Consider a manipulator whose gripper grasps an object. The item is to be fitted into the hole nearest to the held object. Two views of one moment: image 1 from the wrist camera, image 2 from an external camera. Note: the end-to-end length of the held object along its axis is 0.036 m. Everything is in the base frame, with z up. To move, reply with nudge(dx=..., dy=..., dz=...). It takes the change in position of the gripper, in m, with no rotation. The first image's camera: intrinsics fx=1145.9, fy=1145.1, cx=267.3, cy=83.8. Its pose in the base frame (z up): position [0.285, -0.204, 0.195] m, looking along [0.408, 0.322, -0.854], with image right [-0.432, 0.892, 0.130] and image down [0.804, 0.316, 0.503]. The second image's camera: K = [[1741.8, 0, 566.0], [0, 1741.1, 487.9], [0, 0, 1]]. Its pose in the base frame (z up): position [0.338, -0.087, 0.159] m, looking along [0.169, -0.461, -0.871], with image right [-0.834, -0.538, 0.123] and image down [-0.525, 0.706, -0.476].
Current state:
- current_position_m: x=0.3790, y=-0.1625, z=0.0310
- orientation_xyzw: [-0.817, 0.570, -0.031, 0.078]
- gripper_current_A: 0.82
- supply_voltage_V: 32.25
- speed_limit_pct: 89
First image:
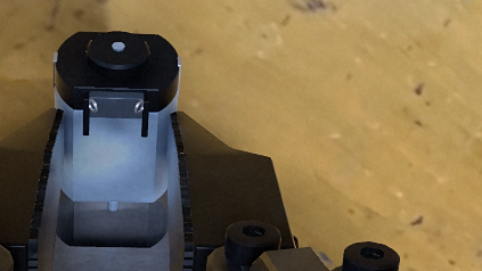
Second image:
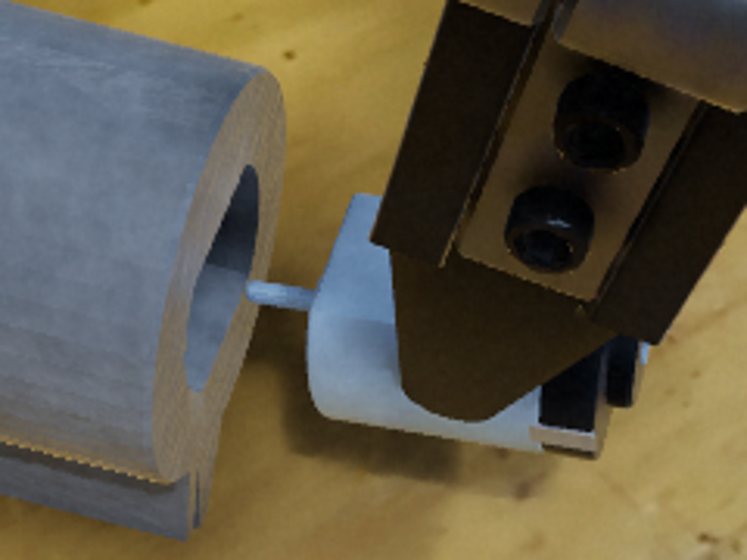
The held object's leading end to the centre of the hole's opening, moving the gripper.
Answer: nudge(dx=0.0023, dy=0.0006, dz=0.0003)

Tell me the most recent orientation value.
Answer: [-0.817, 0.570, -0.031, 0.078]
